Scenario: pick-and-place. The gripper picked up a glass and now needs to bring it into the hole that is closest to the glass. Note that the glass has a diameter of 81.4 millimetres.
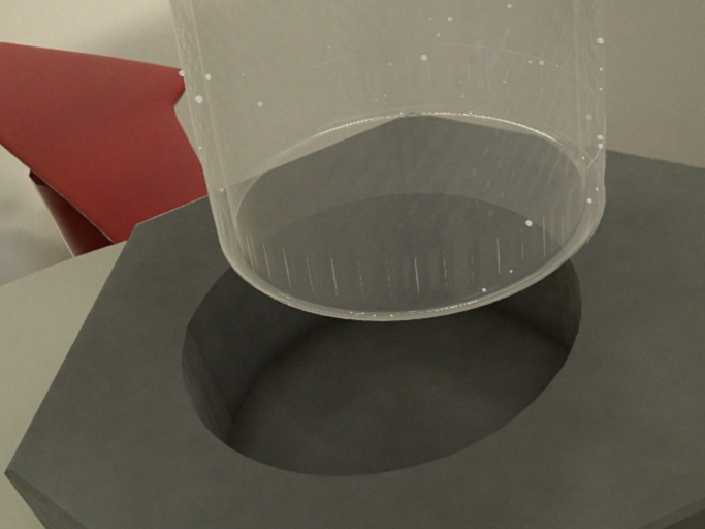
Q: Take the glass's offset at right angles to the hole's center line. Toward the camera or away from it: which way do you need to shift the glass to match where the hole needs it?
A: Toward

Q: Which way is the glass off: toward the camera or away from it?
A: Away from the camera, 20.7 mm.

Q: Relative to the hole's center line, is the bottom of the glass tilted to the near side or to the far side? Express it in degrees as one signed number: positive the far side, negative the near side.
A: -1.5

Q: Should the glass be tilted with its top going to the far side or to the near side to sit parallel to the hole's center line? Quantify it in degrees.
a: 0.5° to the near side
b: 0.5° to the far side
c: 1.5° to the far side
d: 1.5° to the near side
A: d

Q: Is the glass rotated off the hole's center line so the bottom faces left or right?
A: Left

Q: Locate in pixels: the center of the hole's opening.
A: (371, 312)

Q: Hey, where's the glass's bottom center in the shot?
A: (405, 200)

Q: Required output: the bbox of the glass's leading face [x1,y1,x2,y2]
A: [219, 109, 605, 324]

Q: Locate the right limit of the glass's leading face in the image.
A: (594, 166)

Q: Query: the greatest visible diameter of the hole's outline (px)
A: 407 px

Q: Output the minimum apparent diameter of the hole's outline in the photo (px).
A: 271 px

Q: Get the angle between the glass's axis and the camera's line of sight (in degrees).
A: 57.4°

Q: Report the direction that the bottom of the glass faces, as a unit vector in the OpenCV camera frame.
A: [0.16, 0.77, 0.61]

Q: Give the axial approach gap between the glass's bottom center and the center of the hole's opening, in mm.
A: 10.6 mm

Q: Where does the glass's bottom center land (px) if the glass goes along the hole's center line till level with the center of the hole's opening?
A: (414, 238)

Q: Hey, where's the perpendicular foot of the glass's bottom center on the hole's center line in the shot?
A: (360, 273)

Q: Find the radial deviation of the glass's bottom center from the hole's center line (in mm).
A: 24.2 mm
